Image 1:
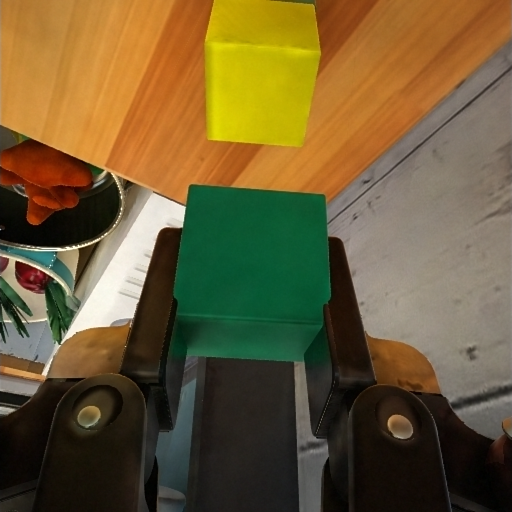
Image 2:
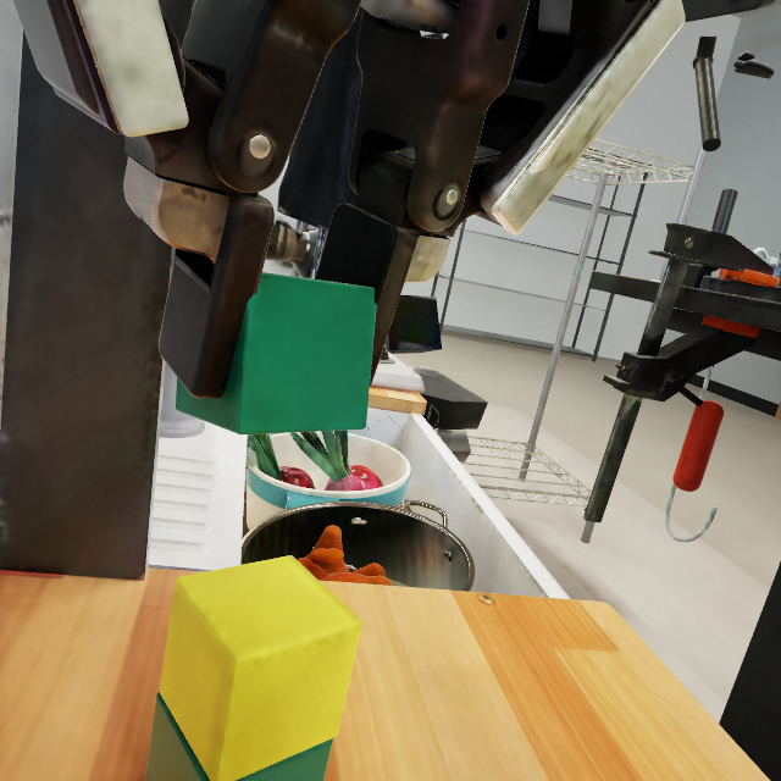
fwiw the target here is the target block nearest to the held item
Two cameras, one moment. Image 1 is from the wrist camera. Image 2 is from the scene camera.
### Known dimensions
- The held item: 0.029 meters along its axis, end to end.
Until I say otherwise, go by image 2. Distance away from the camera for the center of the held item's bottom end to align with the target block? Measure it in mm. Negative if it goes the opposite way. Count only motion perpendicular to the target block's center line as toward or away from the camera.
-8.5

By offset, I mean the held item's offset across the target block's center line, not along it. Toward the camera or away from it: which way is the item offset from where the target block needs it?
Away

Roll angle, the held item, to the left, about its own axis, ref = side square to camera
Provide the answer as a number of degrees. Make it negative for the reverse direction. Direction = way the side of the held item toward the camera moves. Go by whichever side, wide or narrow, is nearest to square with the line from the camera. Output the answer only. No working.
-31

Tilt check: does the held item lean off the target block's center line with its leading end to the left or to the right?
right

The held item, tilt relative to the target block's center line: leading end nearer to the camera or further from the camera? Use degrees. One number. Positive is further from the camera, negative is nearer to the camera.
-8

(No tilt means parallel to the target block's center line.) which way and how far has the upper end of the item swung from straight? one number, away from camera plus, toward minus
+8°
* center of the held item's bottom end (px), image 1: [253, 224]
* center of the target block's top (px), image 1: [258, 100]
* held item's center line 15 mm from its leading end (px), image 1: [250, 280]
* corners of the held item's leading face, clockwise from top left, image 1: [188, 182], [326, 192], [303, 256], [196, 248]
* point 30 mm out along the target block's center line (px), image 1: [255, 173]
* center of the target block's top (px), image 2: [268, 598]
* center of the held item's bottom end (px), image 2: [269, 420]
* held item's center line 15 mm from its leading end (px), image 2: [274, 348]
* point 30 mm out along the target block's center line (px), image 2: [292, 466]
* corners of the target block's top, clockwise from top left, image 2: [174, 576], [292, 553], [365, 621], [237, 659]
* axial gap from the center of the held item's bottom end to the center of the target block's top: 36.2 mm
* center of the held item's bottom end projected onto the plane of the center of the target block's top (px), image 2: [243, 573]
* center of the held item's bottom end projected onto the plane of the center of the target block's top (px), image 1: [257, 133]

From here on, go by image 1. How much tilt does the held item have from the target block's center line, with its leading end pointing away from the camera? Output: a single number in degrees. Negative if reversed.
-10

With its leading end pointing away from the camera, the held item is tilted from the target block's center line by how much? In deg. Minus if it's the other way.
-10
